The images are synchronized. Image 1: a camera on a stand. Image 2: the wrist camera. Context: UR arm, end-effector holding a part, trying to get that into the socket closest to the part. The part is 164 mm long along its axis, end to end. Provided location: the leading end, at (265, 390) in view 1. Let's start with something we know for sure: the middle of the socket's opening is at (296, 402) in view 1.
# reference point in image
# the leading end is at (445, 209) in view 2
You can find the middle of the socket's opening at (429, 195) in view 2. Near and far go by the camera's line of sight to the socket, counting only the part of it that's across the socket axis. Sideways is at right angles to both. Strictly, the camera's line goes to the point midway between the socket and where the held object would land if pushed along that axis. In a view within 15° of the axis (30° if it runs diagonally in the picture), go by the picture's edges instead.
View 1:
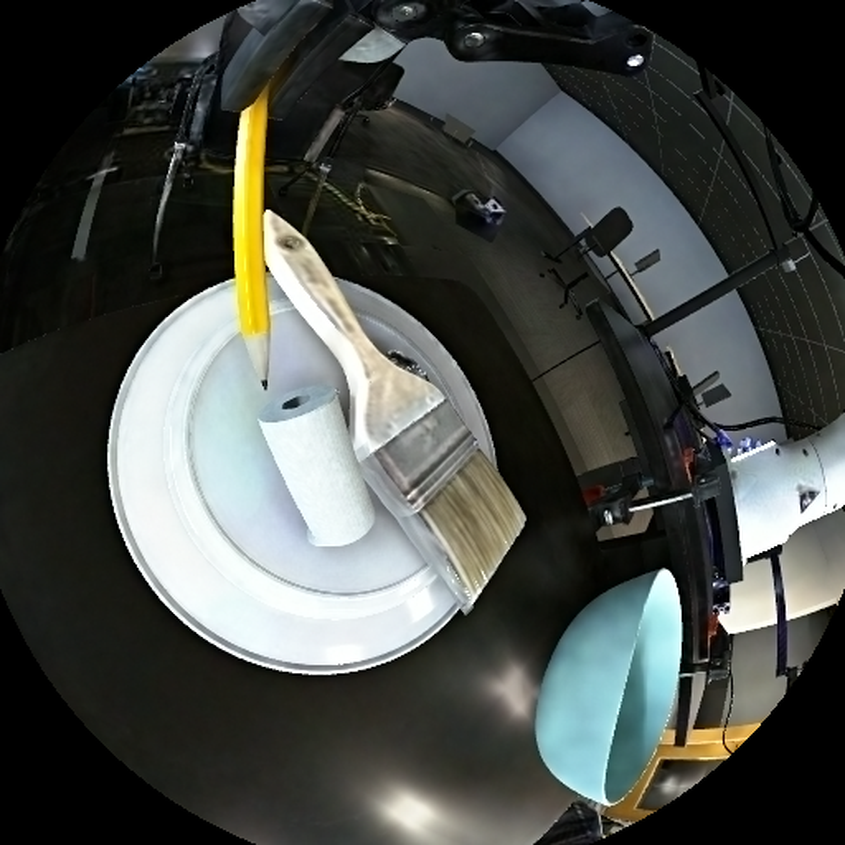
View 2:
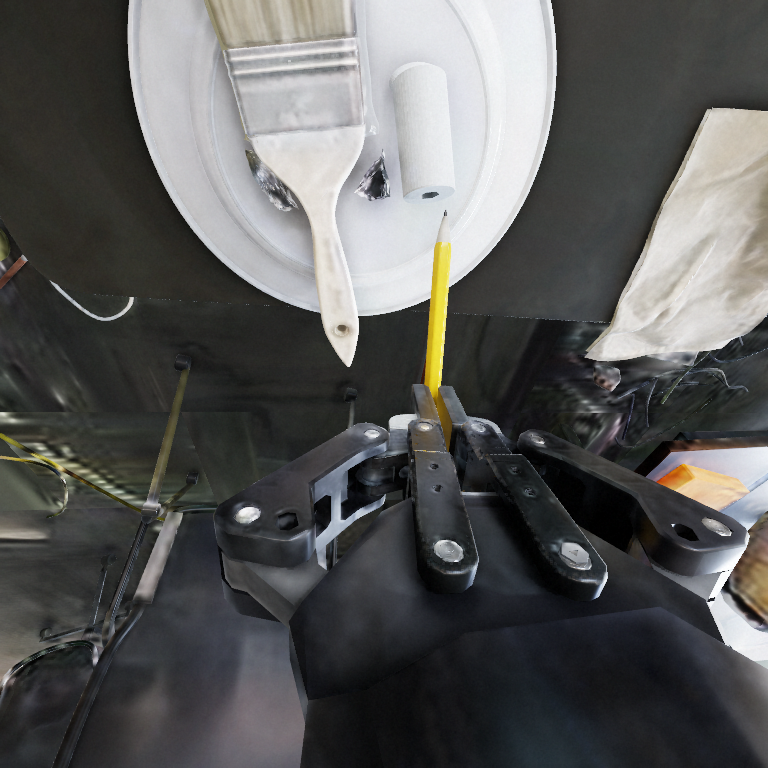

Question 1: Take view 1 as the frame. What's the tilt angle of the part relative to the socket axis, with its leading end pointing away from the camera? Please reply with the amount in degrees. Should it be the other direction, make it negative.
-5
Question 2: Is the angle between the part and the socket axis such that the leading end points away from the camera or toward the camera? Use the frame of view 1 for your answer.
Toward
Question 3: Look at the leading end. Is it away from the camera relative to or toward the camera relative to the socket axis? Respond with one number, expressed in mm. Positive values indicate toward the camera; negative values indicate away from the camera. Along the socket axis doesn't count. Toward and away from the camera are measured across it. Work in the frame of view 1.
2.2
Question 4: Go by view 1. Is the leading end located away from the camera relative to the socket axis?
No
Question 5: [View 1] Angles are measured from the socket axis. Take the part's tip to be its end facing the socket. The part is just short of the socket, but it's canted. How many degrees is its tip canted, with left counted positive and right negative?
+9°
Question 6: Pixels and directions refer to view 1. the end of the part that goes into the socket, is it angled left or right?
left
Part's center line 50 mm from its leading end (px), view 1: (249, 189)
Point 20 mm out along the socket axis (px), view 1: (272, 326)
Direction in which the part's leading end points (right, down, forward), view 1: [0.07, 0.94, 0.34]
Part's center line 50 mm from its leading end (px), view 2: (436, 330)
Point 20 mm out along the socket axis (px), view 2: (433, 245)
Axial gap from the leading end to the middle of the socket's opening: 6.3 mm
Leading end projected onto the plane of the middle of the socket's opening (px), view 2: (444, 194)
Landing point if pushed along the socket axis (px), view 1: (274, 413)
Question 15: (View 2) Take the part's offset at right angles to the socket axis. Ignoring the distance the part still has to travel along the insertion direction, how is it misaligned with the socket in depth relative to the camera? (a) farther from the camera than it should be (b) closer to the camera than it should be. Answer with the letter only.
a
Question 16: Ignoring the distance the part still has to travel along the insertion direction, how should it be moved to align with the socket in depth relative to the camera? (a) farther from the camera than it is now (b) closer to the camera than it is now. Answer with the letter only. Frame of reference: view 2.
b
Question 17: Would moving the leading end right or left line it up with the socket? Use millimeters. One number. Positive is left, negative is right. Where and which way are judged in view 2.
6.3
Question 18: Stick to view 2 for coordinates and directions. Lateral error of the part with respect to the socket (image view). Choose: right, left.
Right
